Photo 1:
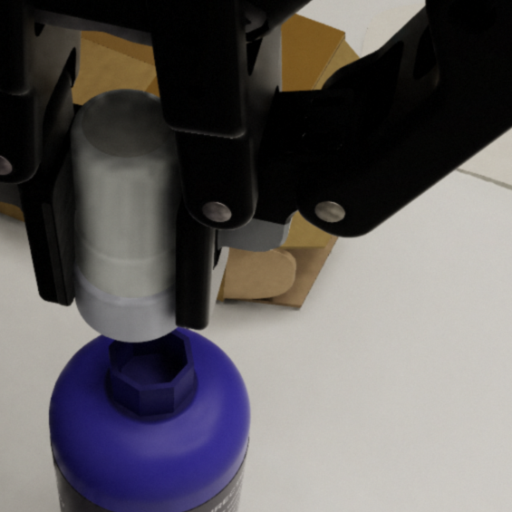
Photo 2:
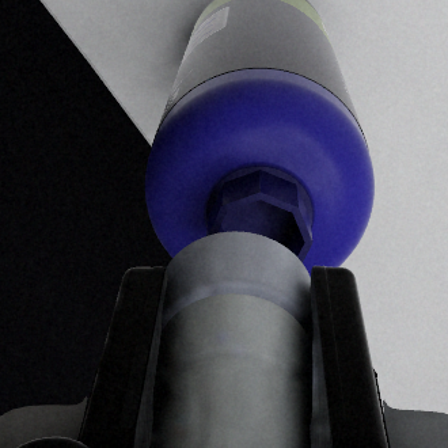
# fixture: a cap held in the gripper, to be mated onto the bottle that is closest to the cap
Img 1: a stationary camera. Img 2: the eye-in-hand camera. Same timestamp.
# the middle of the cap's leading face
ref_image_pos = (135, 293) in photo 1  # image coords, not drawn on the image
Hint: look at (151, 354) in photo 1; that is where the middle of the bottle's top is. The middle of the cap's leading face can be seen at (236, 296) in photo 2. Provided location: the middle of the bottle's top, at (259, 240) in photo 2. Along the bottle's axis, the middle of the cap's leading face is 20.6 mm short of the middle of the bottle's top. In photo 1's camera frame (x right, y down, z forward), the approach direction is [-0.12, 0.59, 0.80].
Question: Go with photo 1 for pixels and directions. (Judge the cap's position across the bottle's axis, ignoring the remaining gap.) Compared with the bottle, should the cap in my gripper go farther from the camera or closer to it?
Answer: It should go closer to the camera.
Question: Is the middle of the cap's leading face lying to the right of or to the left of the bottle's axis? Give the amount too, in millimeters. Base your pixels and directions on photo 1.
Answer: 3 mm left
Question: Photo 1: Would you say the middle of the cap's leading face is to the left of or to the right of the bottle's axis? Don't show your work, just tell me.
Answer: left
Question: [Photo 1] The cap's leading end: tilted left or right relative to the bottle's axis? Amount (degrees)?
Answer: 0.9° right
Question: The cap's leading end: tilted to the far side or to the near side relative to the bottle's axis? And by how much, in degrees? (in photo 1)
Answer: 4.5° to the far side
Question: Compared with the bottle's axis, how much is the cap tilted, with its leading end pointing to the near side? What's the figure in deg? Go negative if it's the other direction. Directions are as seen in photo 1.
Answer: -4.5
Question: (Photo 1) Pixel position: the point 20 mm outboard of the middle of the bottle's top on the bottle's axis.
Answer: (151, 300)
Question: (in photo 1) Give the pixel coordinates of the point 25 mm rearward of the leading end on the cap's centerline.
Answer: (131, 220)
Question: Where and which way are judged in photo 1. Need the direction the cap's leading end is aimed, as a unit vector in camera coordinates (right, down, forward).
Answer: [-0.11, 0.53, 0.84]
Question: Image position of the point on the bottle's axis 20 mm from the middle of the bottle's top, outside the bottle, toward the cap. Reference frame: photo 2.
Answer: (259, 297)
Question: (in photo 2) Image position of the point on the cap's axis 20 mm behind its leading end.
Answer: (233, 381)
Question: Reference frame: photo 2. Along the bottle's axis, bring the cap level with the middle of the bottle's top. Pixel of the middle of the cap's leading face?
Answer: (239, 237)
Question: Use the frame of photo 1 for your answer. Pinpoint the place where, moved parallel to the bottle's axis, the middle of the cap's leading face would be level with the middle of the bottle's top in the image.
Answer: (136, 349)
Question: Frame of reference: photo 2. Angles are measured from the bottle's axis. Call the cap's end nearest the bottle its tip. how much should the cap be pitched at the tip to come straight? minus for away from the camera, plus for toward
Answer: -4.6°
